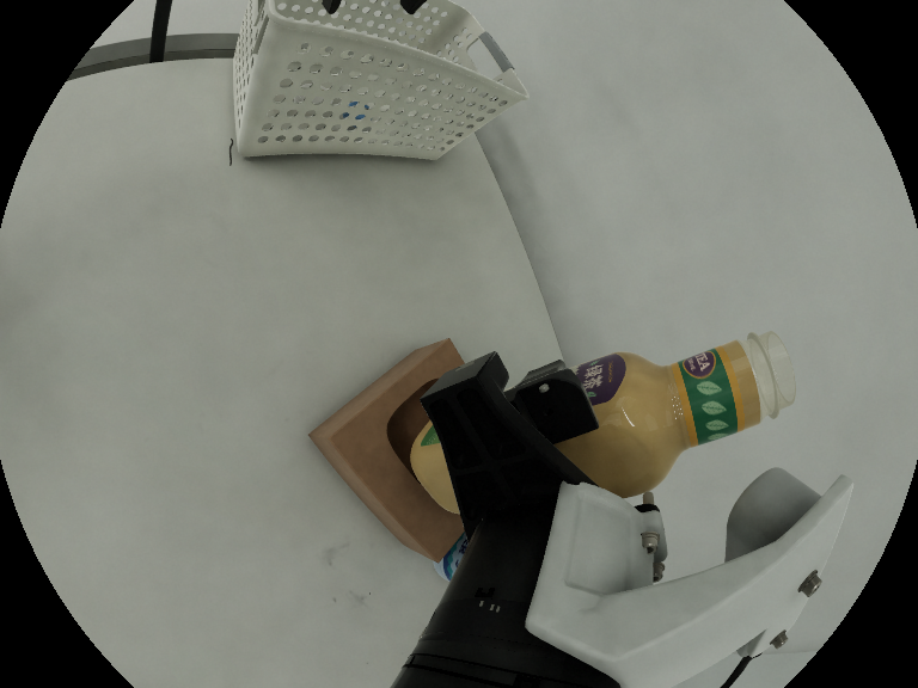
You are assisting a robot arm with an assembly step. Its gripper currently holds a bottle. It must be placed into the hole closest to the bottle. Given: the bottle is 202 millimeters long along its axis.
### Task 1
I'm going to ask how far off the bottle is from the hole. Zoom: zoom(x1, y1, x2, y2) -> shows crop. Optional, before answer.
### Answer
zoom(290, 180, 790, 680)
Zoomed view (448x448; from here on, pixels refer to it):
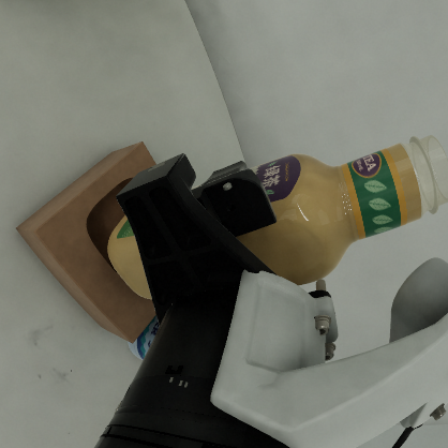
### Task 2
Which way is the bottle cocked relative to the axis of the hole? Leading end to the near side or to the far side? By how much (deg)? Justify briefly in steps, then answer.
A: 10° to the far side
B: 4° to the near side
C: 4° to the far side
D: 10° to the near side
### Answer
If it were straight, the bottle would be seen about 38° from end-on
It's seen about 48° from end-on
Its tail end leans 48 - 38 = 10° to the far side, so its leading end points to the near side
=> D
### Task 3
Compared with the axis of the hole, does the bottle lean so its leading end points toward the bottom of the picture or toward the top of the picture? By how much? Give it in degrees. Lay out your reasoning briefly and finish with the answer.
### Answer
Leading end at (140, 251)
50 mm back along its center line: (197, 241)
If it were straight, that would be at (190, 256)
The difference has a component of 14.5 px toward the top of the picture
At about 1.55 px/mm, that's 14.5 / 1.55 = 9.4 mm
Its tail end leans asin(9.4 / 50) = 11° that way, so its leading end points toward the bottom of the picture
=> Down, 11°
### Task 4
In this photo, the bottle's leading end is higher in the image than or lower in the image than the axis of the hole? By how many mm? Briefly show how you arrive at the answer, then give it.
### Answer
Leading end at (140, 251), hole at (131, 227)
Gap along the axis ≈ 9.4 mm
Pushed straight in, it lands at (132, 250)
Its miss has a component of 22.9 px toward the bottom of the picture
Scale that way ≈ 1.28 px/mm
Offset = 22.9 / 1.28 = 17.9 mm
=> Lower, 17.9 mm
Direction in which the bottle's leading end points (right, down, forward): [-0.76, 0.33, 0.56]
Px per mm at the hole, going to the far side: 1.0
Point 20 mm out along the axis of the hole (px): (148, 227)
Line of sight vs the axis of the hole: 37°
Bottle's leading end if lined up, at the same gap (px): (139, 227)
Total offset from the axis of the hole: 18.1 mm
